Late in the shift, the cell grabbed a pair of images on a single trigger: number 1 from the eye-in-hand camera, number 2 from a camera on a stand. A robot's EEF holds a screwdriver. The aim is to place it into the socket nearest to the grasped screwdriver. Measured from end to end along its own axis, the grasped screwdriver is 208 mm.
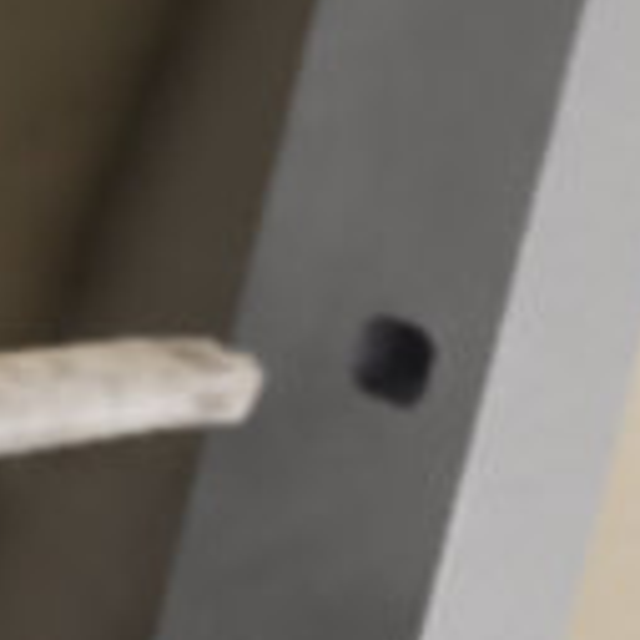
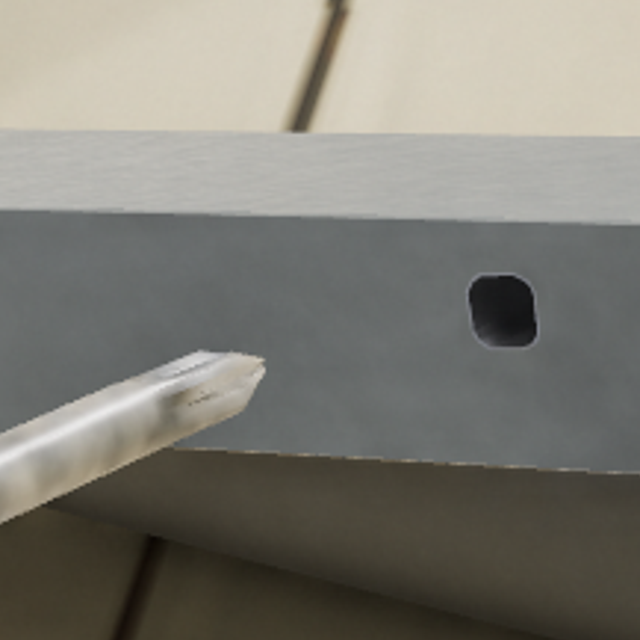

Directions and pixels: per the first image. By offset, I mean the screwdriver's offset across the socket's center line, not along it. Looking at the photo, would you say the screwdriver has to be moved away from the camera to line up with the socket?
Yes
